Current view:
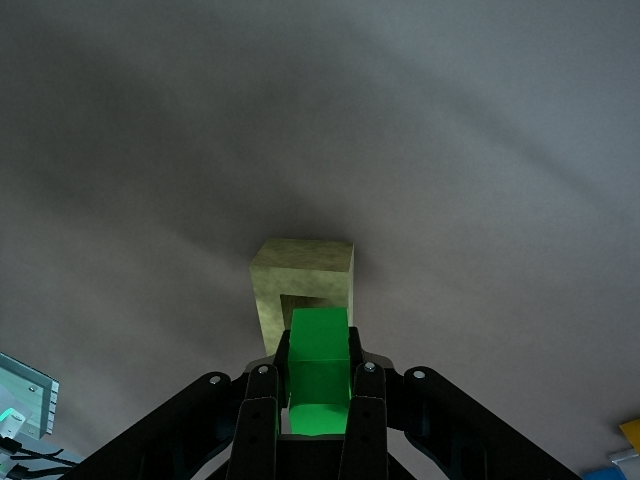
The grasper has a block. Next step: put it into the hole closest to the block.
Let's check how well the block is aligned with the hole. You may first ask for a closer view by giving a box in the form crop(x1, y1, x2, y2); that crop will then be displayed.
crop(210, 220, 430, 440)
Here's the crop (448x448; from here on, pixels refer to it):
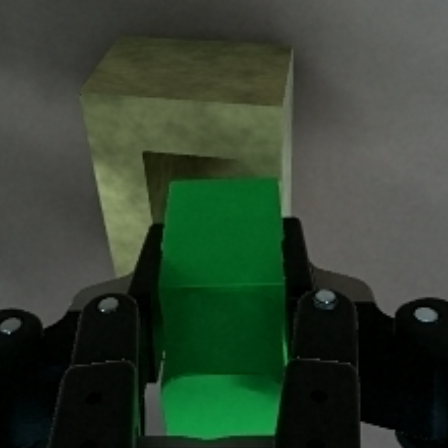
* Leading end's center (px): [229, 254]
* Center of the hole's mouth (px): [196, 226]
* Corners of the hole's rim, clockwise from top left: [141, 150], [238, 159], [244, 292], [161, 281]
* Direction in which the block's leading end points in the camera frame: [0.01, -0.47, 0.88]
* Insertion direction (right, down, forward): [0.19, -0.48, 0.86]
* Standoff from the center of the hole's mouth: 15.5 mm
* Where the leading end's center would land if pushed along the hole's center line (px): [237, 218]
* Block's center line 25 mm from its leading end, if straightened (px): [213, 326]
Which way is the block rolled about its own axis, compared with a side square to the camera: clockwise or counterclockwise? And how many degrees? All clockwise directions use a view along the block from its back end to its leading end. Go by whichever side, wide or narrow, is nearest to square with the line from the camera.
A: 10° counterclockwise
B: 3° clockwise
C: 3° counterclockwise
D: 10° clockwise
C
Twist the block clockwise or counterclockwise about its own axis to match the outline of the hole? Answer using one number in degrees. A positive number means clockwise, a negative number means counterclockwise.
1
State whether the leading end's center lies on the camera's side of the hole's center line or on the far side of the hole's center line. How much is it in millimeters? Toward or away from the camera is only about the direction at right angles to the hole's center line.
9.4 mm to the camera's side
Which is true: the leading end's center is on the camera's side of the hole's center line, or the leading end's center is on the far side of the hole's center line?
Camera's side
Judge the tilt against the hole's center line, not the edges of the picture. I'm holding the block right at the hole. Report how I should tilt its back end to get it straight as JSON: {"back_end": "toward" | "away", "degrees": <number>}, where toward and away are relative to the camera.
{"back_end": "away", "degrees": 3}
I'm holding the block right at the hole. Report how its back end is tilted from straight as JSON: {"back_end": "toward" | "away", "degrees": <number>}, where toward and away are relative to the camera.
{"back_end": "toward", "degrees": 3}
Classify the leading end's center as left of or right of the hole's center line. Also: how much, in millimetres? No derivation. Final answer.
12.9 mm right
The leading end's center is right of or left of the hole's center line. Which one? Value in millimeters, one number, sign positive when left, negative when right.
-12.9
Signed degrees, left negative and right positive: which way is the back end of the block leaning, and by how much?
+10°
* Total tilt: 10°
